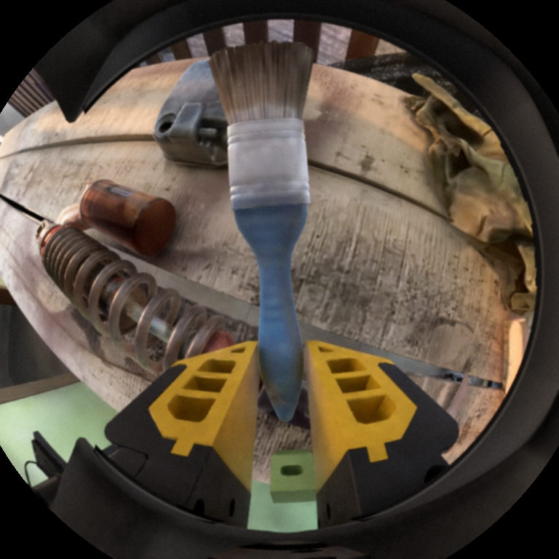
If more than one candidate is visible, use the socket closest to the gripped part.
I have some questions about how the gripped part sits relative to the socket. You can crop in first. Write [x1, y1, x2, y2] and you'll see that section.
[200, 350, 350, 500]
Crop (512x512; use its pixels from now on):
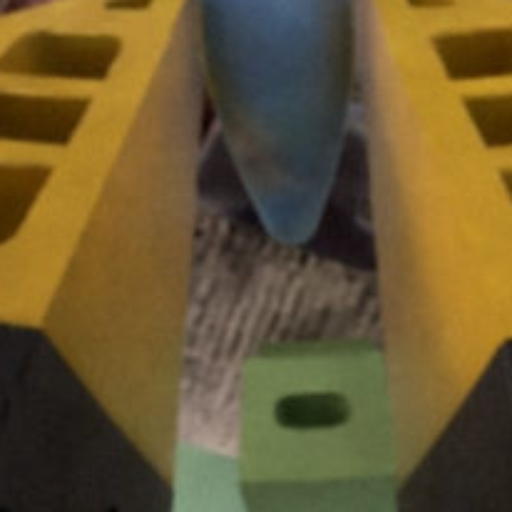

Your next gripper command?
Tilt the gripped part's back end 3° away from the viewer, pivoting on its leading end. Shift the gripped part 8.0 mm toward the viewer. Then slide it straight in.
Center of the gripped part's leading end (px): (293, 239)
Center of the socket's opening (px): (312, 410)
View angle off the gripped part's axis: 40°
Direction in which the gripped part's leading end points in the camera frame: [0.06, 0.97, 0.24]
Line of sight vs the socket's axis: 31°
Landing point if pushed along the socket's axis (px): (308, 377)
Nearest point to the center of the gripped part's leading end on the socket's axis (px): (298, 276)
